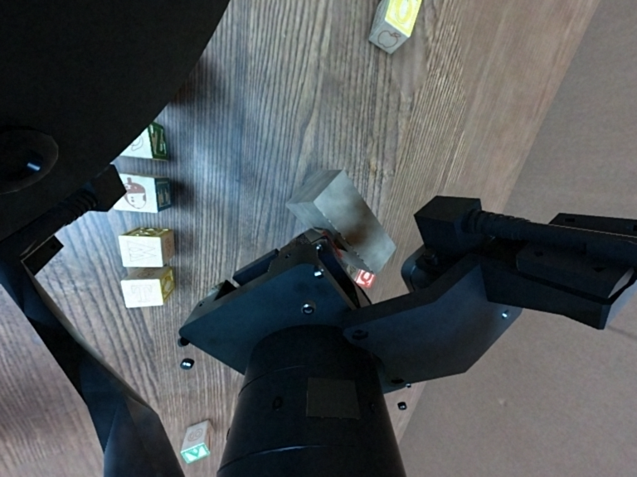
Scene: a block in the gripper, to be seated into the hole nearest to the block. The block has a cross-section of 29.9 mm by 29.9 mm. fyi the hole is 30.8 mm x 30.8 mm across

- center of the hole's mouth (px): [329, 238]
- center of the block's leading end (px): [327, 241]
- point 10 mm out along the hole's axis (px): [322, 246]
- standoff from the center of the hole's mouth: 4.7 mm
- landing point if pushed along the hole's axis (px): [330, 237]
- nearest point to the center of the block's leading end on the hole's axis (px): [326, 242]
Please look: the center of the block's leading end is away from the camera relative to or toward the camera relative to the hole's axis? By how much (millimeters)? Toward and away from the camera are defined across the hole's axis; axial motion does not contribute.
Hard to tell from this view: somewhere between 7.0 mm toward and 9.0 mm away. A closer look or another angle would help.
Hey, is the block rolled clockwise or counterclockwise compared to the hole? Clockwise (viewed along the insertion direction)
counterclockwise
